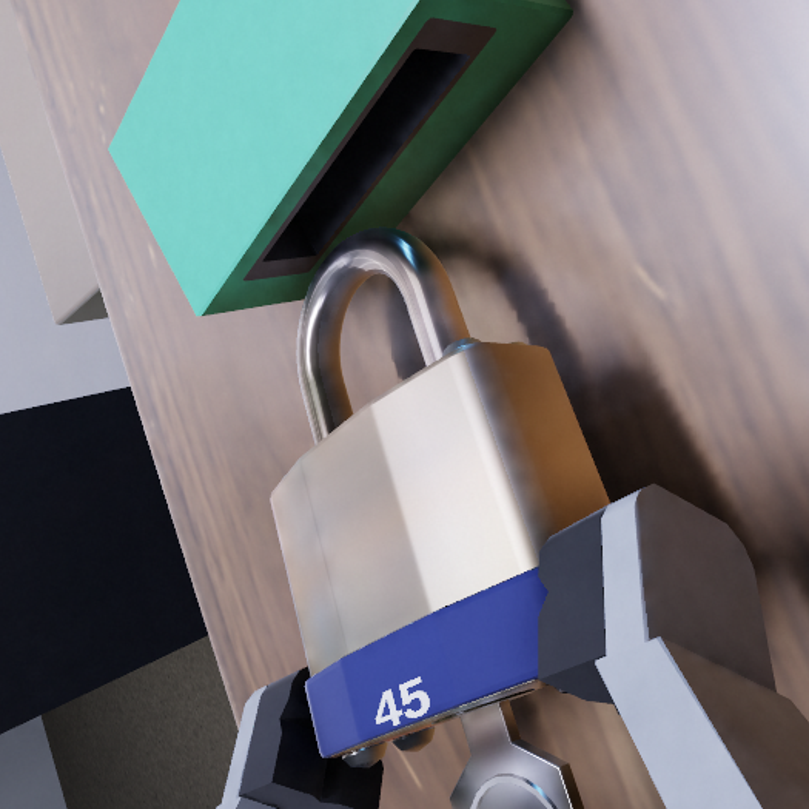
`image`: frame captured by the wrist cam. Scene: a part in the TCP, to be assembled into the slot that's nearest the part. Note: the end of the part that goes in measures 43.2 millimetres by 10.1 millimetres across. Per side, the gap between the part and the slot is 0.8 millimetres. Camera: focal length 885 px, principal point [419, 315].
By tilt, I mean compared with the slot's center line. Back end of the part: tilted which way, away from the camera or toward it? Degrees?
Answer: Toward the camera, 8°
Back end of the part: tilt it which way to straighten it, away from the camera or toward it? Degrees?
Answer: Away from the camera, 8°
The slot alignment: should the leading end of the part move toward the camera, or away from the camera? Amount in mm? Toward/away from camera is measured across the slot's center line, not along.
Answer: 15.1 mm toward
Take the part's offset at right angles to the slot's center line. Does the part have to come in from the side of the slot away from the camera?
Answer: Yes
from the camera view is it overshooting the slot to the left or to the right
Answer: to the left
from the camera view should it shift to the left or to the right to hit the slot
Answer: to the right
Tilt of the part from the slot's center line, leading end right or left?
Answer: right
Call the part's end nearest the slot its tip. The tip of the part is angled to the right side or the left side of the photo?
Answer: It is angled to the right side.
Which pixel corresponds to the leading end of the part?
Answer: [343, 247]
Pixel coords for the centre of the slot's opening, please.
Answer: [359, 166]
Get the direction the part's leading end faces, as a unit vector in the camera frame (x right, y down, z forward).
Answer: [-0.29, -0.86, 0.43]
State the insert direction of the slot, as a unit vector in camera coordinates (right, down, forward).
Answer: [-0.51, -0.81, 0.31]
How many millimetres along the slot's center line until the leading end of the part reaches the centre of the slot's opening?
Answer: 2.9 mm
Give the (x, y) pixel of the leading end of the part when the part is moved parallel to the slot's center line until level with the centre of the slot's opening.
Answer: [334, 233]
